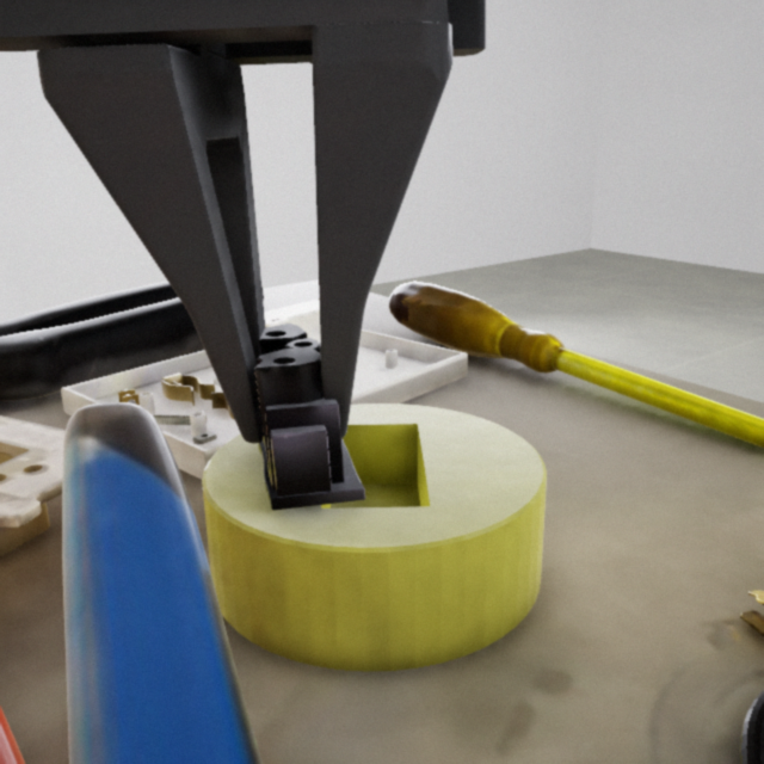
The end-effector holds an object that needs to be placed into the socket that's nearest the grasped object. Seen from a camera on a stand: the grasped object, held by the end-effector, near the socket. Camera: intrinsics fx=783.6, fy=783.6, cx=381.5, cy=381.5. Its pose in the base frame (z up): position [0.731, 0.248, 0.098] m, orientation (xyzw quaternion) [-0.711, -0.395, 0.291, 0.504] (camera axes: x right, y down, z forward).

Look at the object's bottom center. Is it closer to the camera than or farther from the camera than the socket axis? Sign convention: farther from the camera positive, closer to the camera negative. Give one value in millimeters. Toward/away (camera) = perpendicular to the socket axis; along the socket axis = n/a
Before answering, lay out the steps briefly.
Bottom at (305, 462), socket at (374, 461)
Gap along the axis ≈ 1.1 mm
Pushed straight in, it lands at (305, 467)
Its miss has a component of 3.2 px closer to the camera
Scale that way ≈ 1.92 px/mm
Offset = 3.2 / 1.92 = 1.7 mm
So: -1.7
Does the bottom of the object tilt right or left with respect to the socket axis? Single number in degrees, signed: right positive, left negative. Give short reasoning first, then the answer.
Bottom at (305, 462)
20 mm back along its center line: (300, 375)
If it were straight, that would be at (300, 374)
The difference has a component of 0.1 px right
At about 4.83 px/mm, that's 0.1 / 4.83 = 0.0 mm
Its tail end leans asin(0.0 / 20) = 0° that way
So: 0
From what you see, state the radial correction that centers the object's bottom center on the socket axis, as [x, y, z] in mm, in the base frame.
[5.5, 14.1, 0.0]
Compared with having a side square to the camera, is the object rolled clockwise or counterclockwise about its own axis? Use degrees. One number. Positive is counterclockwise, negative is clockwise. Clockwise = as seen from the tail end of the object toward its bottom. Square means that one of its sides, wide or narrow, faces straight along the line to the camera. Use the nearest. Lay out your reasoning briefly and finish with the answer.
Across its bottom, its midline runs from (261, 467) to (347, 457)
Square to the camera, that would run from (261, 465) to (348, 459)
So it's rolled about 6° counterclockwise
So: 6
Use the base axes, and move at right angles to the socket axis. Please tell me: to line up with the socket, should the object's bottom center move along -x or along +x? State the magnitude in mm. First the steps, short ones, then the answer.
Move right ≈ 15.1 mm, along [0.46, 0.89, 0.00]
Move farther from the camera ≈ 1.6 mm, along [-0.89, 0.46, 0.00]
x: 15.1 × 0.46 + 1.6 × -0.89 = 5.5 mm
So: 5.5 mm +x
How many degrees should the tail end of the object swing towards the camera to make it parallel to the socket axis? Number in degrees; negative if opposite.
-1
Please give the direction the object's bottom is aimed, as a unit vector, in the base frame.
[-0.01, 0.00, -1.00]
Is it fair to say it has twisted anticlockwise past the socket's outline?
Yes
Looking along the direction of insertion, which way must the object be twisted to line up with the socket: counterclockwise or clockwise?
clockwise
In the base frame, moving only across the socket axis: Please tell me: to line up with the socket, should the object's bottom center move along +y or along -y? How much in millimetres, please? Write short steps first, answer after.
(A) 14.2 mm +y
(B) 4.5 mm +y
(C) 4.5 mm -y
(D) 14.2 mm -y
Move right ≈ 15.1 mm, along [0.46, 0.89, 0.00]
Move farther from the camera ≈ 1.6 mm, along [-0.89, 0.46, 0.00]
y: 15.1 × 0.89 + 1.6 × 0.46 = 14.2 mm
So: A
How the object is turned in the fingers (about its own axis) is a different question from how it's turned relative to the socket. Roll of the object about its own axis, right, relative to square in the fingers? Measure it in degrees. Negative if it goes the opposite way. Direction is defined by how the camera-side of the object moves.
12
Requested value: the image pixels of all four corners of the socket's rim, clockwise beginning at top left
(330, 425), (418, 423), (430, 506), (318, 508)
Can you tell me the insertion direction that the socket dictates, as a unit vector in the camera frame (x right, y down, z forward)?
[0.02, 0.95, 0.32]
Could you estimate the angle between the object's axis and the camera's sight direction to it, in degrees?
65
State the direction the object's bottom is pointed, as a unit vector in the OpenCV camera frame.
[0.01, 0.94, 0.33]
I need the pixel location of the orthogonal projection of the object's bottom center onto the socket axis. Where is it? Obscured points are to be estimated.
(374, 456)
